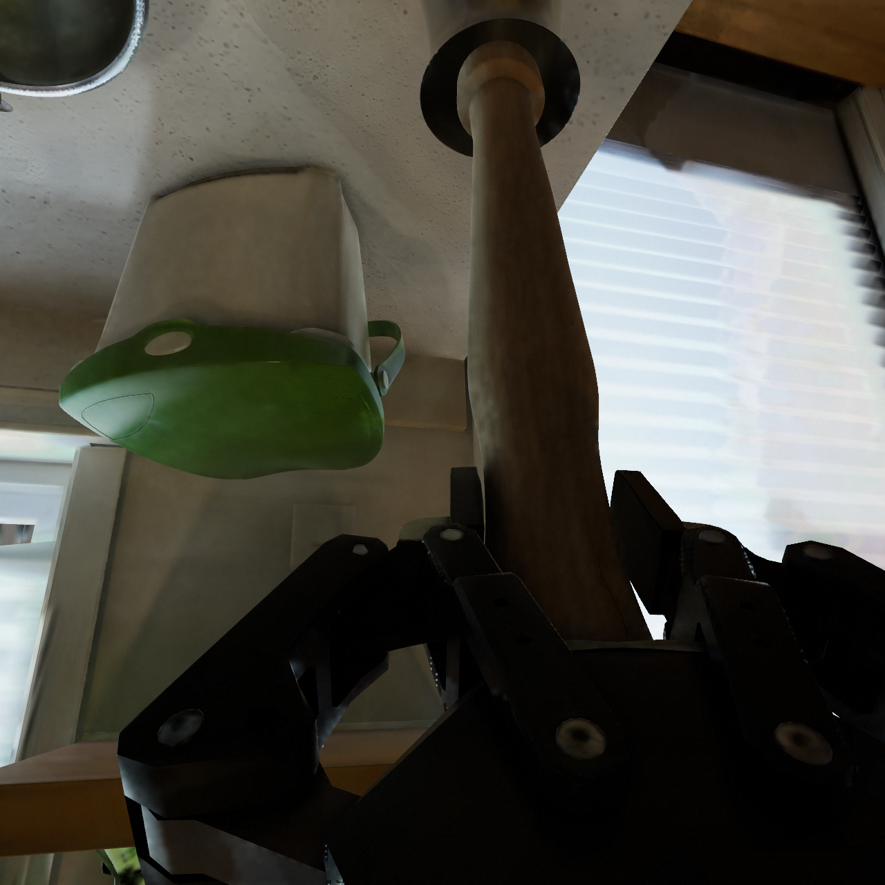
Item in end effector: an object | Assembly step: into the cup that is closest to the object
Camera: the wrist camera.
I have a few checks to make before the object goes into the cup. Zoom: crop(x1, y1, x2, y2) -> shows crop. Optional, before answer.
crop(340, 0, 780, 440)
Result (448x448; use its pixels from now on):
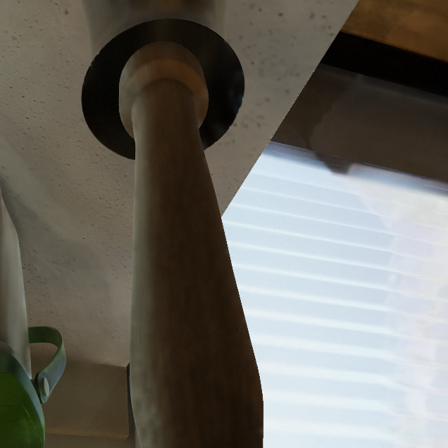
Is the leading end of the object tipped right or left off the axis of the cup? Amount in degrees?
left, 1°
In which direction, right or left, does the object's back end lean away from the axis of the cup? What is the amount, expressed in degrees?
right, 1°
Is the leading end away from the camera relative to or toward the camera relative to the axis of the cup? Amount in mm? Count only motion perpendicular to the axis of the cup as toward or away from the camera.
toward, 15 mm
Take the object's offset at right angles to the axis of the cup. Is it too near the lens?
Yes
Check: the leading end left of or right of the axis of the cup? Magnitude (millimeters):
0 mm
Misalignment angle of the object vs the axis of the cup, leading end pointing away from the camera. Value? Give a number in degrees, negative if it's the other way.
14
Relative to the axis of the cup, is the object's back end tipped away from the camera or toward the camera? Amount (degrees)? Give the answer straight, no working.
toward, 14°
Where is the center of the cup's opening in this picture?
(162, 98)
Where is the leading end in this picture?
(161, 85)
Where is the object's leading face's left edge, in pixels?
(119, 92)
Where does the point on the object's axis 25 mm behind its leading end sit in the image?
(163, 113)
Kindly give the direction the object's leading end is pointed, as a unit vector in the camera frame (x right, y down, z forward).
[0.00, -0.82, 0.57]
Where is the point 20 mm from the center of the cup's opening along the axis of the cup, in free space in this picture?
(164, 128)
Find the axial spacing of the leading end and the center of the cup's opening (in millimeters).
10 mm
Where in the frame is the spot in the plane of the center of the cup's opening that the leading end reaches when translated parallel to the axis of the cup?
(160, 70)
